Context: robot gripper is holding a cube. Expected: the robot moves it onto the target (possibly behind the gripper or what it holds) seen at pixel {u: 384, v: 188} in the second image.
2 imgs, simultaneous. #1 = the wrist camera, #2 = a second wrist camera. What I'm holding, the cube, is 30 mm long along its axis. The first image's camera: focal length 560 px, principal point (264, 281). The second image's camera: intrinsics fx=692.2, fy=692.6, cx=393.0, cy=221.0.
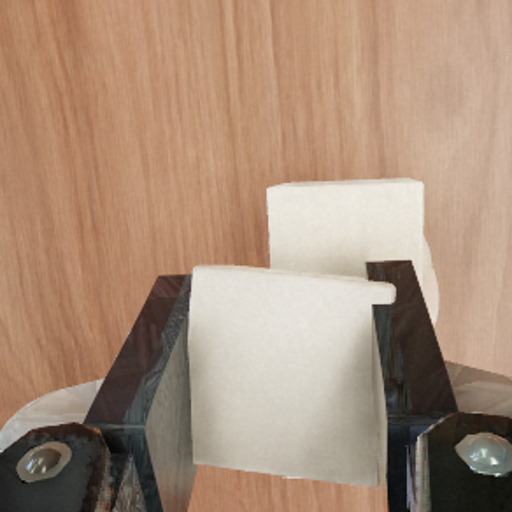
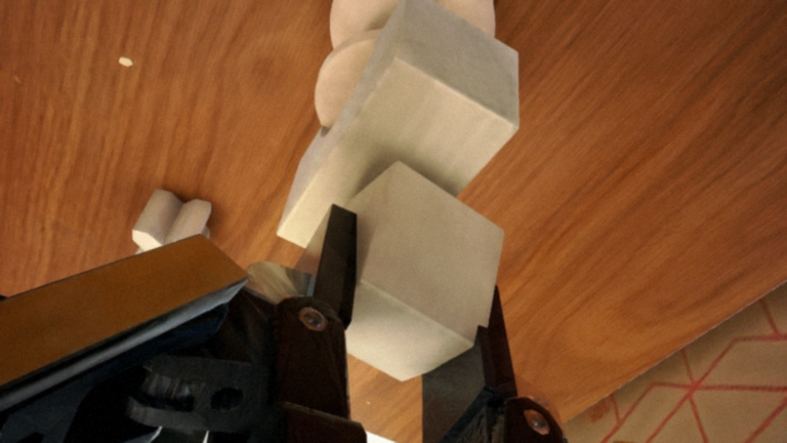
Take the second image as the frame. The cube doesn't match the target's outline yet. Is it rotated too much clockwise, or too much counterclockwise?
It's rotated too much clockwise.
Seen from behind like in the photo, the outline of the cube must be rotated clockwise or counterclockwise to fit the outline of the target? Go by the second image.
counterclockwise
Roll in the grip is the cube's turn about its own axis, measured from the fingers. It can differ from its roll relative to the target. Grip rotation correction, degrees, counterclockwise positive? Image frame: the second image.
+8°
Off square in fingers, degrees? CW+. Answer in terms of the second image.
+8°
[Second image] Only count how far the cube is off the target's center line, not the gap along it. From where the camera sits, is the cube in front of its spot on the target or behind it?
behind
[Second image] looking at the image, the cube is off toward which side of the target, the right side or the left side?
the right side
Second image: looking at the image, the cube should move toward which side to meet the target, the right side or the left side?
the left side
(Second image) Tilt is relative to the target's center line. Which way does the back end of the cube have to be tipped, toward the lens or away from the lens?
Toward the lens
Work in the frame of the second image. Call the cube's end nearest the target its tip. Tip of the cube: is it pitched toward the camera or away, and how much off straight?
Toward, 9°
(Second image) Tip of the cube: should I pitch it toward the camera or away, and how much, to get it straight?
Away, 9°
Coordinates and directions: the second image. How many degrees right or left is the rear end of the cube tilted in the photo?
5° left.
